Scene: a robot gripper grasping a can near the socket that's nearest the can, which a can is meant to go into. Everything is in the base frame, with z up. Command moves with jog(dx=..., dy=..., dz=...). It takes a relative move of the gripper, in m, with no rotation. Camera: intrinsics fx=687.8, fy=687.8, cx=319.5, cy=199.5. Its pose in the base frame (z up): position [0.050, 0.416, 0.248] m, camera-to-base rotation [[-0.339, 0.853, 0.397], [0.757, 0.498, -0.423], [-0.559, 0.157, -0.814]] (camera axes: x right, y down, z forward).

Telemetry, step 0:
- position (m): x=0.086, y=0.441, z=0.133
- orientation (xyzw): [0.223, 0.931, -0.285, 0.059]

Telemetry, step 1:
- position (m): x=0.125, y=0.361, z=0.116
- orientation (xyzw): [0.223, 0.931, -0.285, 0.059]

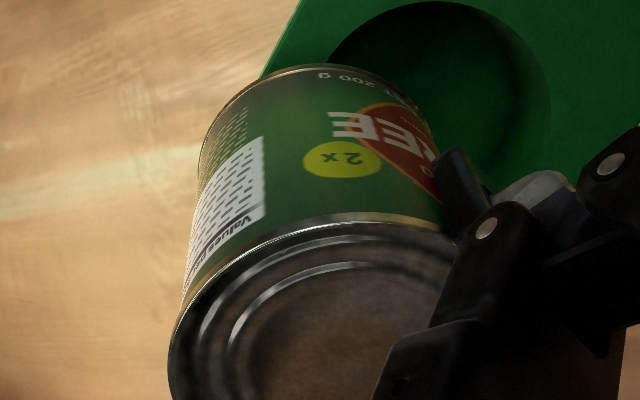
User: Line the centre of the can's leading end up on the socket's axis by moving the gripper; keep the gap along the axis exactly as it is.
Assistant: jog(dx=-0.022, dy=0.020, dz=-0.016)
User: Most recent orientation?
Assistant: [0.223, 0.931, -0.285, 0.059]
